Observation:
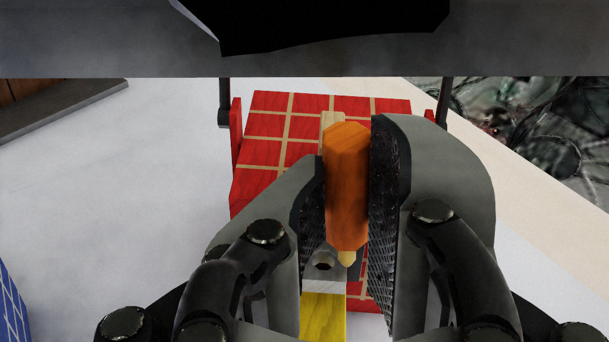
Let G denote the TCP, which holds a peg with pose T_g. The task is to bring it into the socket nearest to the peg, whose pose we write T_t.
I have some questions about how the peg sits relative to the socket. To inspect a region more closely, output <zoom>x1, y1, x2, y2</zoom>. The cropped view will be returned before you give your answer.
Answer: <zoom>280, 180, 400, 300</zoom>
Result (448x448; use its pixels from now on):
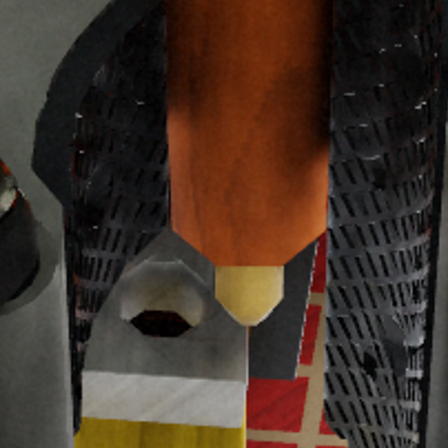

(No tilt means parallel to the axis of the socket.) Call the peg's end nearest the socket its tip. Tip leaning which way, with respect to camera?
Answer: Away from the camera.

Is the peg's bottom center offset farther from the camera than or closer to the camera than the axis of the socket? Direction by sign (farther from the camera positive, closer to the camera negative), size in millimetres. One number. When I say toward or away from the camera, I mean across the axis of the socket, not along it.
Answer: -2.5

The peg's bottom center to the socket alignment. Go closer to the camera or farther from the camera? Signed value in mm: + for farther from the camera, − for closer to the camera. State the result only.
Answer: 2.5

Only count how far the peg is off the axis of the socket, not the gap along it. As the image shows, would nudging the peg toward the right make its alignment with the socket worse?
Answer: Yes

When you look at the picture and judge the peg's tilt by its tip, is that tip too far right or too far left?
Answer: The tip is too far right.

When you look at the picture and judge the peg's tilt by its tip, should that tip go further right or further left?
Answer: The tip should go further left.
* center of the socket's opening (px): (162, 299)
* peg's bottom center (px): (248, 312)
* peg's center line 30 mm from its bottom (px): (248, 98)
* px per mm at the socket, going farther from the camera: 8.3
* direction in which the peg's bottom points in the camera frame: [0.06, 0.70, 0.71]
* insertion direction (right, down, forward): [-0.03, 0.75, 0.66]
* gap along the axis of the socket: 2.7 mm
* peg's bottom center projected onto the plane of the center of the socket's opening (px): (246, 330)
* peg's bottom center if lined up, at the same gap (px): (164, 280)
